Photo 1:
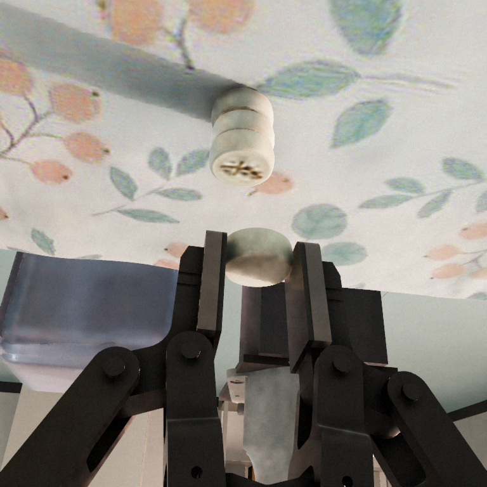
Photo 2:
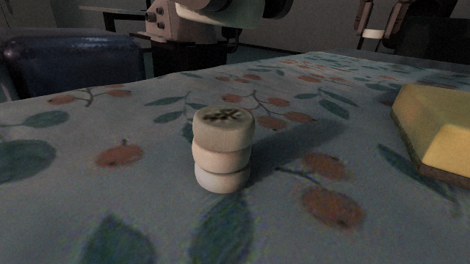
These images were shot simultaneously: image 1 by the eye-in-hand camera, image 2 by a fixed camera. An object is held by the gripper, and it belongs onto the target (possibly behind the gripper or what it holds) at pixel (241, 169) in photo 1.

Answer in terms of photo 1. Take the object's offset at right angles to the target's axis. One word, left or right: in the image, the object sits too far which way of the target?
right
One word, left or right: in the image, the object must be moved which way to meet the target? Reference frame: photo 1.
left
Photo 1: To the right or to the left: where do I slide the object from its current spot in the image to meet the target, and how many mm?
To the left, 6.7 mm
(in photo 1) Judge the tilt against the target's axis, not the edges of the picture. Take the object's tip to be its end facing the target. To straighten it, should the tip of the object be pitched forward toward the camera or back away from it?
The tip should be pitched forward toward the camera.
